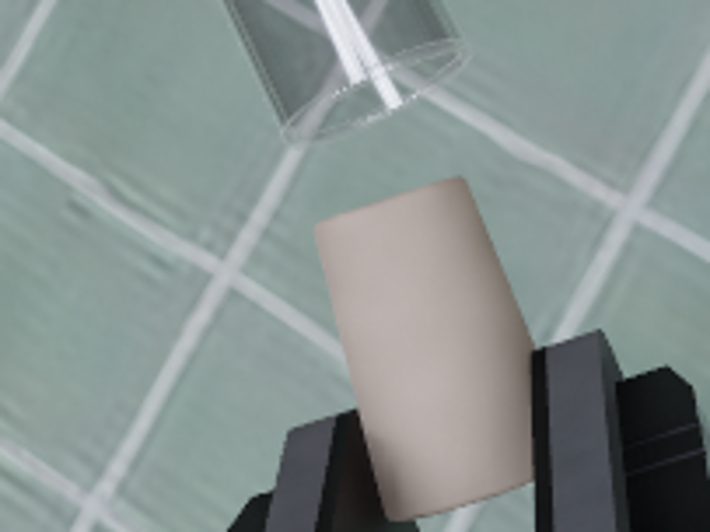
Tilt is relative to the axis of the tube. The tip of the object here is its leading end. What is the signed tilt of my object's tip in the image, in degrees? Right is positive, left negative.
8°
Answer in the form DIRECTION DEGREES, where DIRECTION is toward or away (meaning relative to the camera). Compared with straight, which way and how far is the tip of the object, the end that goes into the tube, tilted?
toward 7
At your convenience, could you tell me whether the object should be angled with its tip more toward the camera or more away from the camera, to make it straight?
Away
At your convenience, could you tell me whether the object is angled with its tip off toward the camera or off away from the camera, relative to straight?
Toward
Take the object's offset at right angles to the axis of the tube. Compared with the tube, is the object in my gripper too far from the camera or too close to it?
It's too far from the camera.
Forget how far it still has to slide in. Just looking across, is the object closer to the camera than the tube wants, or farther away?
farther away
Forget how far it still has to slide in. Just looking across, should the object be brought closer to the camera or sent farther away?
closer
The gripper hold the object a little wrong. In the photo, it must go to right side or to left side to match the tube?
Right side
